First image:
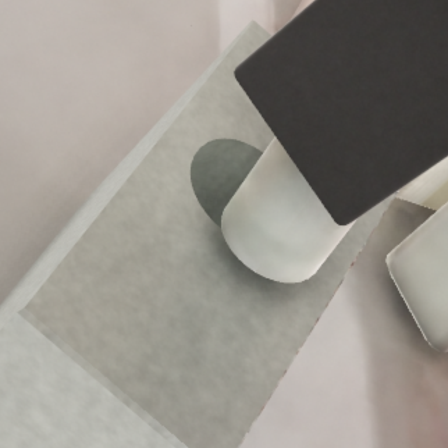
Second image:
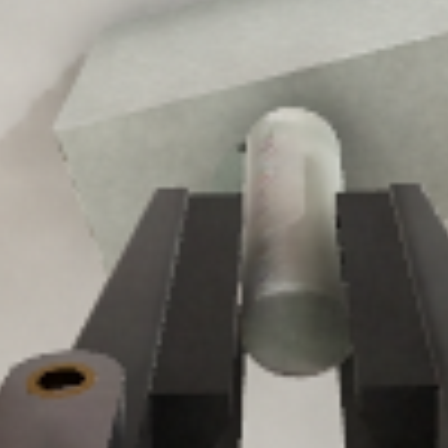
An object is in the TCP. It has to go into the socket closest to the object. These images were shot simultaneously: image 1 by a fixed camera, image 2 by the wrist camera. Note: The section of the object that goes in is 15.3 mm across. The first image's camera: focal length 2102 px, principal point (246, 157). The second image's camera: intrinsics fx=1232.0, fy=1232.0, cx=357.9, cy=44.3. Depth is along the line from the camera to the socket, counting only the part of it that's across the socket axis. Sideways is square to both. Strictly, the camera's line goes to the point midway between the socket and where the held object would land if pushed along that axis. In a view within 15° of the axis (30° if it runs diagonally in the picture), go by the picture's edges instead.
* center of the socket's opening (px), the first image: (244, 191)
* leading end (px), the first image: (266, 245)
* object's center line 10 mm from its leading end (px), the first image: (299, 200)
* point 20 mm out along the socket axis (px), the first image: (324, 112)
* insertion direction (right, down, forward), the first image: [-0.53, 0.53, 0.67]
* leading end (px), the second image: (292, 143)
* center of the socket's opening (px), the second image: (265, 186)
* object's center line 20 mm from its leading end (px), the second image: (291, 215)
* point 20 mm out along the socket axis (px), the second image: (260, 245)
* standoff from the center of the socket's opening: 1 mm
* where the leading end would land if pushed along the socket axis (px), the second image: (292, 141)
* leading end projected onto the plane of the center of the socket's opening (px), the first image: (262, 249)
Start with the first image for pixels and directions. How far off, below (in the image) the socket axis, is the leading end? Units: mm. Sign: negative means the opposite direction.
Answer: 7
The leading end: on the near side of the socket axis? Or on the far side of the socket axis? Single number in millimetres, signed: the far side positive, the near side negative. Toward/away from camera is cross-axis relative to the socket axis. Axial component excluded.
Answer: -6
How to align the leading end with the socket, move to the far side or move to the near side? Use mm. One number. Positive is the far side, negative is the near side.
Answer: 6
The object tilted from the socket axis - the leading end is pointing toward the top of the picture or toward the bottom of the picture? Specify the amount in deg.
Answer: 8 degrees down
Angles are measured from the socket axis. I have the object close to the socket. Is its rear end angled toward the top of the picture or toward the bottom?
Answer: Top
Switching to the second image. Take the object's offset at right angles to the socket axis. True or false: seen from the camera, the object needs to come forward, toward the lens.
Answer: False
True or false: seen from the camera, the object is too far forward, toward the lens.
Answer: True
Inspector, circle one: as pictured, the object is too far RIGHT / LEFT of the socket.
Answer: Right
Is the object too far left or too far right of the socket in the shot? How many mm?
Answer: Right, 4 mm
